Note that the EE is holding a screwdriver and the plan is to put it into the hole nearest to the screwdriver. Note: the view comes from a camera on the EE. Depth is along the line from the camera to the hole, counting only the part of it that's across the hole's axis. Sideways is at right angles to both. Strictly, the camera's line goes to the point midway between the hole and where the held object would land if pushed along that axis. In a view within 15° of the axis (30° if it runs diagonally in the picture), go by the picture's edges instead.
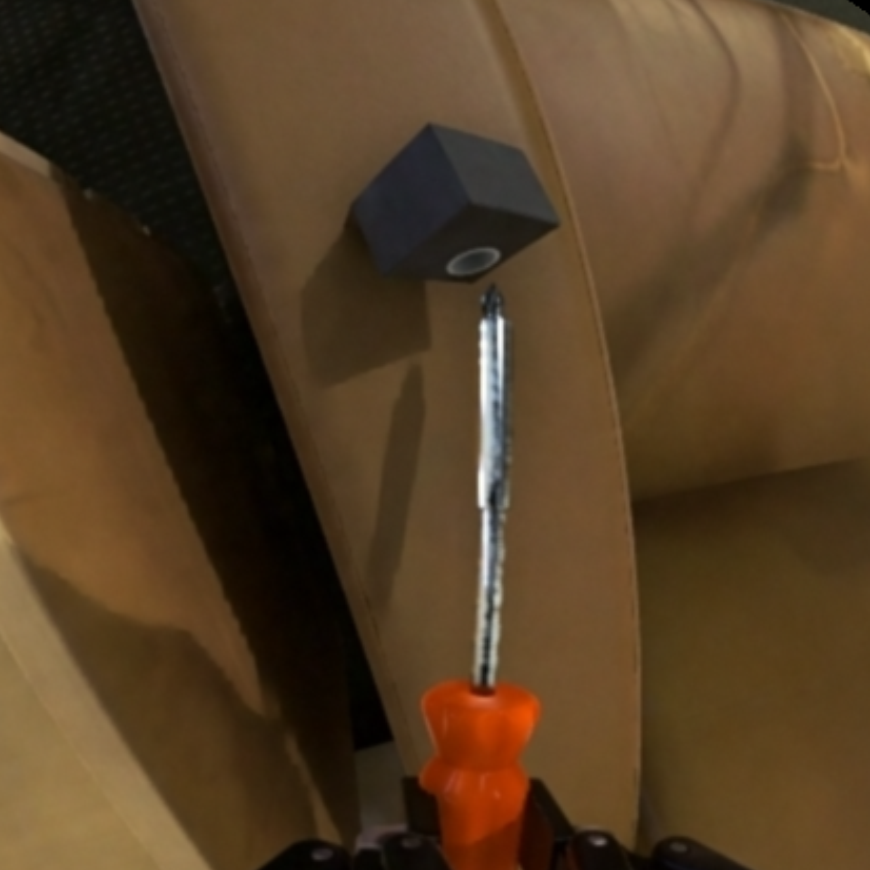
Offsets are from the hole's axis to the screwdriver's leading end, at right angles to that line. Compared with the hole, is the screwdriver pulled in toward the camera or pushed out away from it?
Pushed out
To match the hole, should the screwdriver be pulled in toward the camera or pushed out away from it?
Pulled in
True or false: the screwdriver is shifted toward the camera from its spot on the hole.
False
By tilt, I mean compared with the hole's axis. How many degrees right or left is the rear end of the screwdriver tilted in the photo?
20° left.
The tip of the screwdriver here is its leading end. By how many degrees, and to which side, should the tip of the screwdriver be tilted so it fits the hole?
20° to the left
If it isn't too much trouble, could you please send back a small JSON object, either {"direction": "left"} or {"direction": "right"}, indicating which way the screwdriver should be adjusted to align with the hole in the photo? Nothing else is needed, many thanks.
{"direction": "left"}
